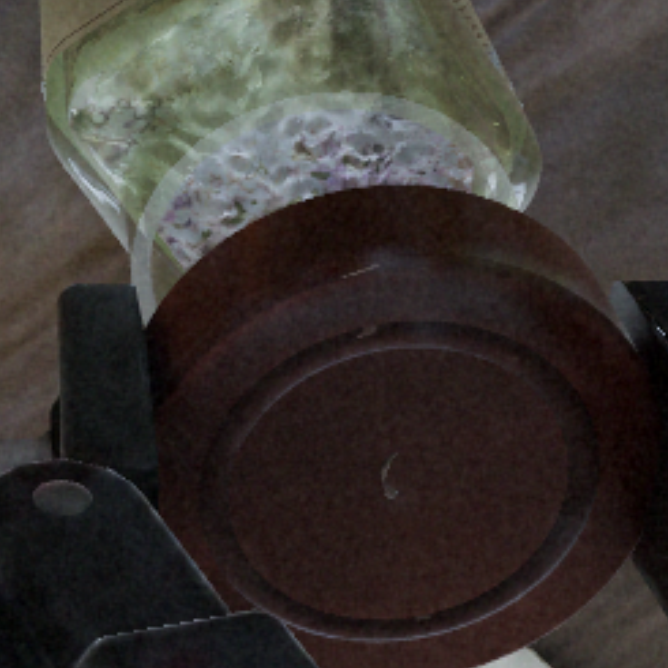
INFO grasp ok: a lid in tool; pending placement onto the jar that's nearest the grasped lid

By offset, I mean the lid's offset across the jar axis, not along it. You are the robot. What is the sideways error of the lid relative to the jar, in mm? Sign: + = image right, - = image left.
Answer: +0.6 mm

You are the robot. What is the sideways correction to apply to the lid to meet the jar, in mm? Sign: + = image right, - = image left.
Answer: -0.6 mm

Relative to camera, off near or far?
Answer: Far

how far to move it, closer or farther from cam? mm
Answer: closer, 1.9 mm

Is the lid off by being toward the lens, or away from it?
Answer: Away from the lens, 1.9 mm.

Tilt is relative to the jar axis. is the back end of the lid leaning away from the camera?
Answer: no
